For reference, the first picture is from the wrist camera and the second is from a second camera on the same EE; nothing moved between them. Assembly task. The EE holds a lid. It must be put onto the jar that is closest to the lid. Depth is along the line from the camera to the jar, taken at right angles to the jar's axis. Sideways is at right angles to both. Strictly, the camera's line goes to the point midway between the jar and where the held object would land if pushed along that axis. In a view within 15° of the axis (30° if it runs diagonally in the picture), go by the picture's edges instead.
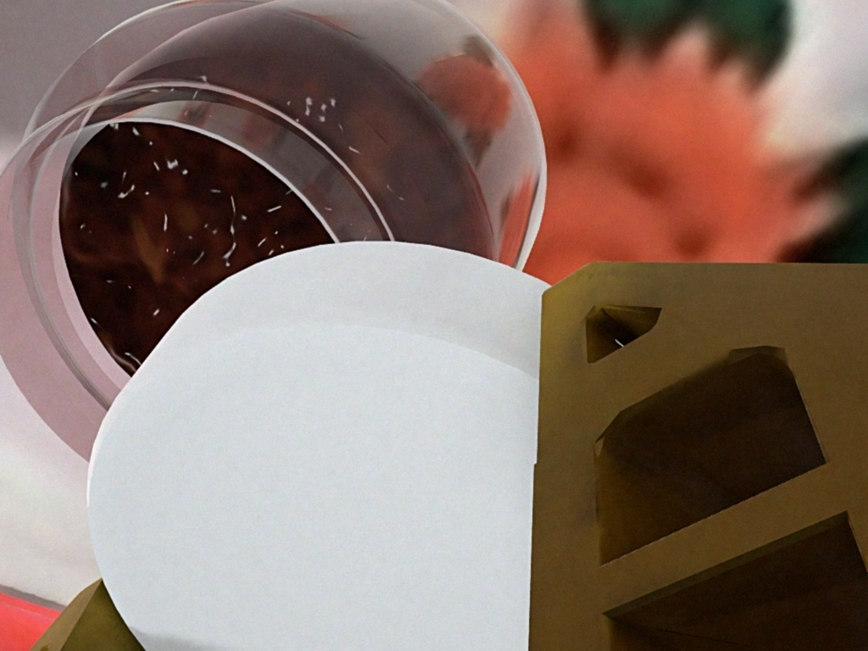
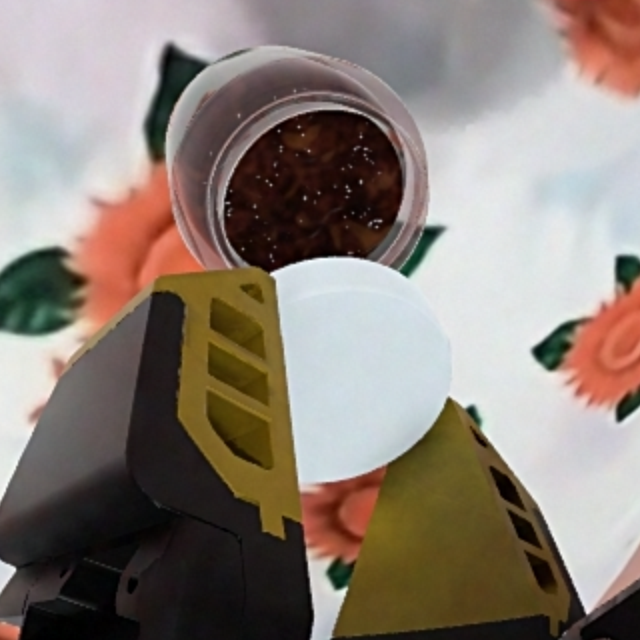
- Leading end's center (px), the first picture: x=409, y=506
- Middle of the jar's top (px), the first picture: x=170, y=329
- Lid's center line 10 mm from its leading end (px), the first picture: x=384, y=581
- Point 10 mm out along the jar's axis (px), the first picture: x=121, y=370
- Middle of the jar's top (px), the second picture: x=326, y=211
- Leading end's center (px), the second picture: x=324, y=366
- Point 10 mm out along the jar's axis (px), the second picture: x=339, y=226
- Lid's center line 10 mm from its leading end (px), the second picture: x=333, y=393
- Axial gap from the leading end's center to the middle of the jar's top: 1.3 cm
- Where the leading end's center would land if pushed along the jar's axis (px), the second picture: x=310, y=338
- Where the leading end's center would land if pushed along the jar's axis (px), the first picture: x=442, y=437
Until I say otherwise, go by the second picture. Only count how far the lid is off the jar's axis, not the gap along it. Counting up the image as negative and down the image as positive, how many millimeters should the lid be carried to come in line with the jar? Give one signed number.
-33 mm
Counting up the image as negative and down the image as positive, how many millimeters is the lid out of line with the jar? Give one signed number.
+33 mm
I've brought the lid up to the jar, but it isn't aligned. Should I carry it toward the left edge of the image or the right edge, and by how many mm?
The right edge, 4 mm
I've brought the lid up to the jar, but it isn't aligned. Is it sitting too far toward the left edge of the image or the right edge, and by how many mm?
The left edge, 4 mm
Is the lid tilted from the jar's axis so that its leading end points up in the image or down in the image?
Up
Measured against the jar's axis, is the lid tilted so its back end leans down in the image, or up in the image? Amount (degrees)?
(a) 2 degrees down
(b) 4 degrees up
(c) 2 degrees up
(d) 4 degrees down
d
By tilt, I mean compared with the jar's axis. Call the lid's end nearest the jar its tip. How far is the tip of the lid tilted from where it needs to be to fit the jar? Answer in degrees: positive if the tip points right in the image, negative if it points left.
+4°
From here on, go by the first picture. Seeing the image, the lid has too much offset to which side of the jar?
The right
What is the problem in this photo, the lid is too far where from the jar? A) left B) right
B
